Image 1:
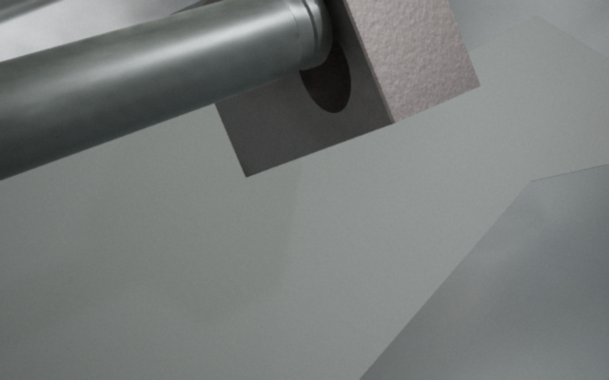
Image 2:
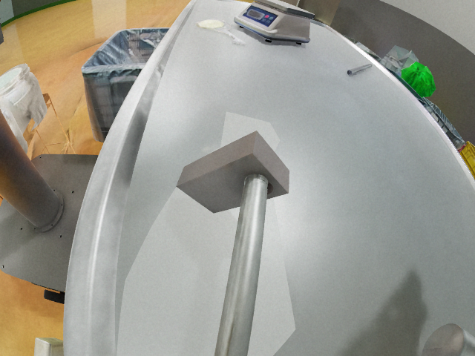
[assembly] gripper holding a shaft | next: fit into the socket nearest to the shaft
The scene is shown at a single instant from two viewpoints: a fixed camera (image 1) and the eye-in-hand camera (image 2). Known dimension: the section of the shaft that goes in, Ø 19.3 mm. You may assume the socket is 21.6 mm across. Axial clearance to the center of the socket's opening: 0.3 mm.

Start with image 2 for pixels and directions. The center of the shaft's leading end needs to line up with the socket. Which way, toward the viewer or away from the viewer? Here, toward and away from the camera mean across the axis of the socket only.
Away

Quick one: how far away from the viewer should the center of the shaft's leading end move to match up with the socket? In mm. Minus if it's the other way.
9.7

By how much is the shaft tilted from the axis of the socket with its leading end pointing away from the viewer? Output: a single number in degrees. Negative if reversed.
0

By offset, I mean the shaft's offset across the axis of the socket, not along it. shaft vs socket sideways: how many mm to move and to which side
4.5 mm, right

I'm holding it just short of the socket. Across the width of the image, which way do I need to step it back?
To the right.

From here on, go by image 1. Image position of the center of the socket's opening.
(322, 68)

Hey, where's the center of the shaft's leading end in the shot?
(308, 23)

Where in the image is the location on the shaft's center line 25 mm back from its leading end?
(212, 54)

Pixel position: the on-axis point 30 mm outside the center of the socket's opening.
(207, 109)

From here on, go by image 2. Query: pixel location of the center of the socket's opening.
(260, 187)

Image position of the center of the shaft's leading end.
(256, 180)

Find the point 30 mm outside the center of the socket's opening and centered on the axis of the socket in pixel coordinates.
(256, 218)

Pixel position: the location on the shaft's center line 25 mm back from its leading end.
(253, 206)

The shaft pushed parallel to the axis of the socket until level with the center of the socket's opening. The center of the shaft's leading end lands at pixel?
(256, 180)

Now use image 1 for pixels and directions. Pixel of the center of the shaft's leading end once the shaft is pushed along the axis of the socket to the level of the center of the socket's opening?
(309, 23)
